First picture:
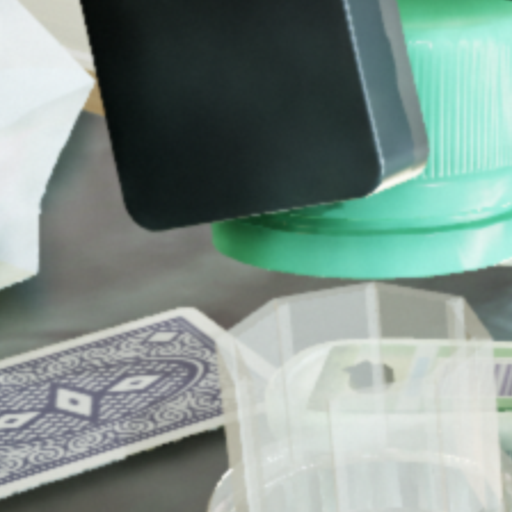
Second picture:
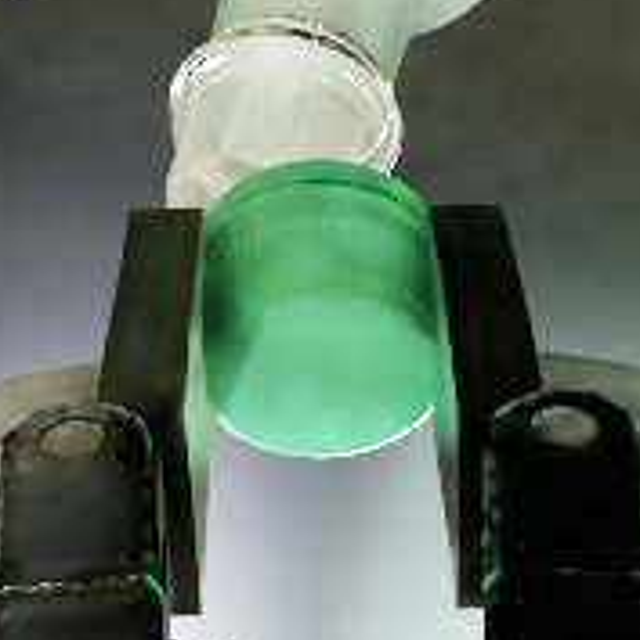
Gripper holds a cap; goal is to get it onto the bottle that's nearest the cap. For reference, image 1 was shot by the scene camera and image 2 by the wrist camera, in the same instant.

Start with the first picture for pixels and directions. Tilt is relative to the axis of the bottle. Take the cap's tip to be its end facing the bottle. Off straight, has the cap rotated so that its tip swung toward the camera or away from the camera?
Toward the camera

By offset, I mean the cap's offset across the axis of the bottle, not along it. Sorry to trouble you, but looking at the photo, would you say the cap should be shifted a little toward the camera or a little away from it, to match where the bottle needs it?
toward

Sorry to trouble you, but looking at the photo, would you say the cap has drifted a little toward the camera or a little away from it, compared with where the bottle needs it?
away

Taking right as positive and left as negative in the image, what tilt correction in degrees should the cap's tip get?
4°

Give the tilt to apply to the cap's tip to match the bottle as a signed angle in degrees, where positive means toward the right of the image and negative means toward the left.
+4°

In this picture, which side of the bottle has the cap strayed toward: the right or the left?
It has strayed toward the right.
